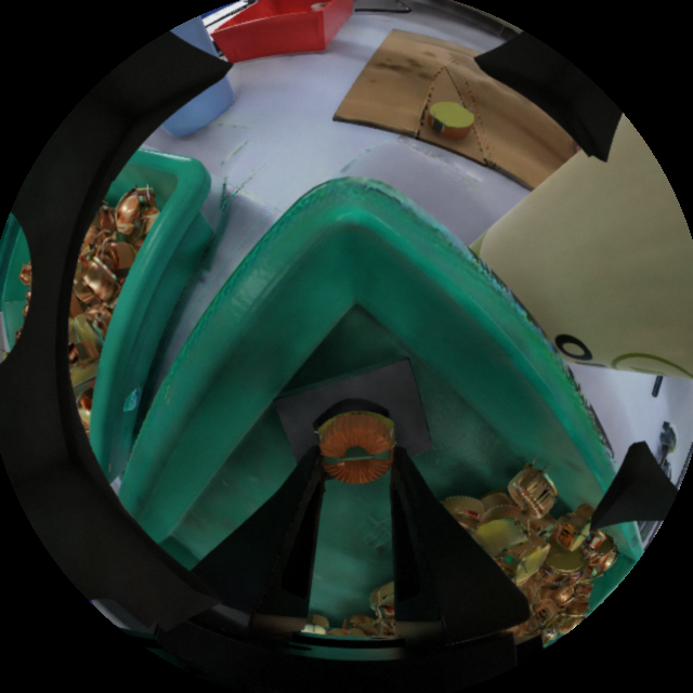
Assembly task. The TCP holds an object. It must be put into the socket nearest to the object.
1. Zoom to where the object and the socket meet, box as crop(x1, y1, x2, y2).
crop(270, 370, 420, 520)
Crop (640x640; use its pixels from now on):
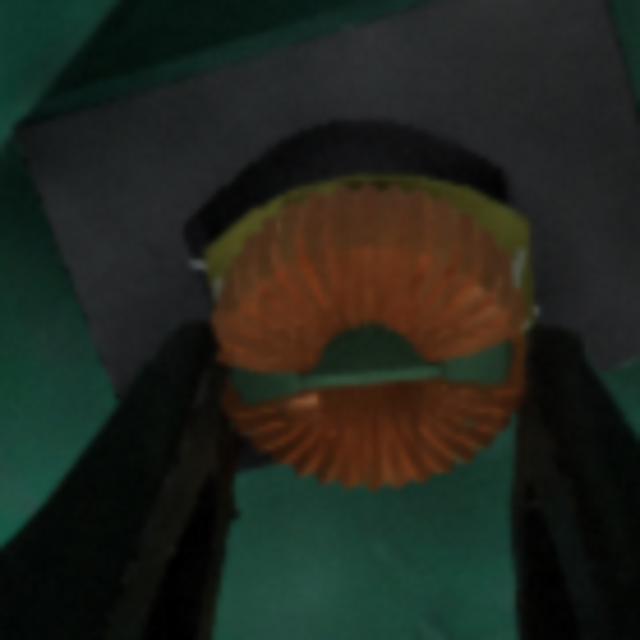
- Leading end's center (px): (369, 294)
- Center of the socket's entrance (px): (362, 259)
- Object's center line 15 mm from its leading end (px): (364, 378)
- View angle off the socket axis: 20.6°
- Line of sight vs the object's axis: 31.5°
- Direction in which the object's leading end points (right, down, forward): [0.07, -0.18, 0.98]
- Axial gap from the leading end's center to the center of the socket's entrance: 4.4 mm
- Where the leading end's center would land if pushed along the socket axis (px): (369, 278)
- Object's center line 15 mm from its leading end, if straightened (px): (369, 356)

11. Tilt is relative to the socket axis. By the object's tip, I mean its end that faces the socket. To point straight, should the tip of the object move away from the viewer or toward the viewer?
away

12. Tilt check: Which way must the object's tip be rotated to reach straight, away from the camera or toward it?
The tip must be rotated 9.0° away from the camera.

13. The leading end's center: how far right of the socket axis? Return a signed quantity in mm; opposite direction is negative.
0.8

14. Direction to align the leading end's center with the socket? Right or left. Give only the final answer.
Left

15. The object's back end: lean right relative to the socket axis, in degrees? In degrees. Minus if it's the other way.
-1.6

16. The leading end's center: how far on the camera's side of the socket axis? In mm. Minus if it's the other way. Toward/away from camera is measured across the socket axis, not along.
-2.2
